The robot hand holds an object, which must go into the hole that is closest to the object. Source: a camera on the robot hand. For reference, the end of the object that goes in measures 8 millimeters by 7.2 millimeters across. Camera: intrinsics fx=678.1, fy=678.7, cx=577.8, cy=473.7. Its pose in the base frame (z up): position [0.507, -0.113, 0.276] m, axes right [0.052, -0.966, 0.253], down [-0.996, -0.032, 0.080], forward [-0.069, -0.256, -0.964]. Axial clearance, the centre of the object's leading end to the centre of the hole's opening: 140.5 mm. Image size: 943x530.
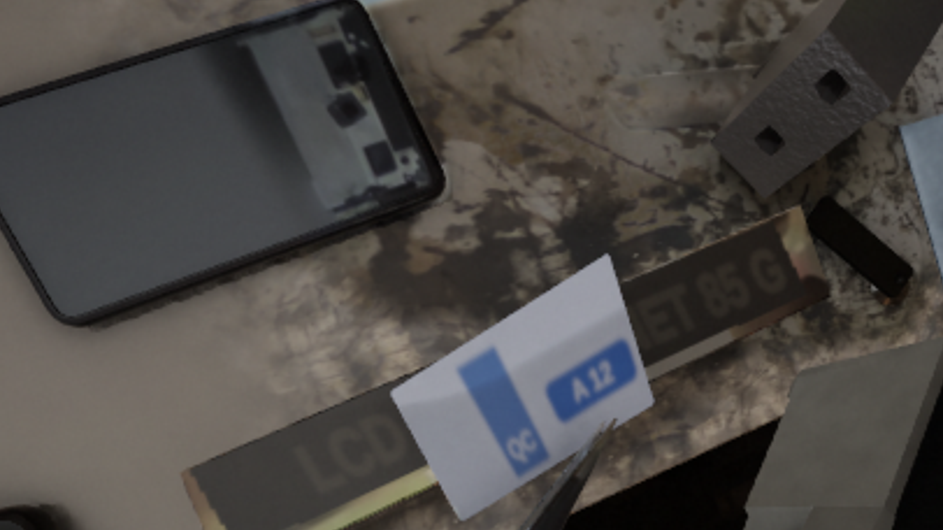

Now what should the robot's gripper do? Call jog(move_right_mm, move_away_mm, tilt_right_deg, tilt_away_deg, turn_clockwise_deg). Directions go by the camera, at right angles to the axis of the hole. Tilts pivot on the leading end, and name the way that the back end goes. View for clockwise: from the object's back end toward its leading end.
jog(0.3, 6.2, -1, -4, -2)
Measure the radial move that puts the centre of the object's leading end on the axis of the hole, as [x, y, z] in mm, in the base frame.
[-2.2, -0.8, -5.7]
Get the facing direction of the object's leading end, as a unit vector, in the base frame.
[0.83, -0.54, -0.16]
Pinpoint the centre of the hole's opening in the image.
(831, 88)
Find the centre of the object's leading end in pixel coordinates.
(610, 419)
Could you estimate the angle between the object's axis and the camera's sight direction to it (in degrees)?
71°
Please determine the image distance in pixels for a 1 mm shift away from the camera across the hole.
3.0
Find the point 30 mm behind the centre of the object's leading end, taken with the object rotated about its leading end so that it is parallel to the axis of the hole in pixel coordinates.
(545, 517)
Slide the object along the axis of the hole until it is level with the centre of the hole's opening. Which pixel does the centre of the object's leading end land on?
(841, 71)
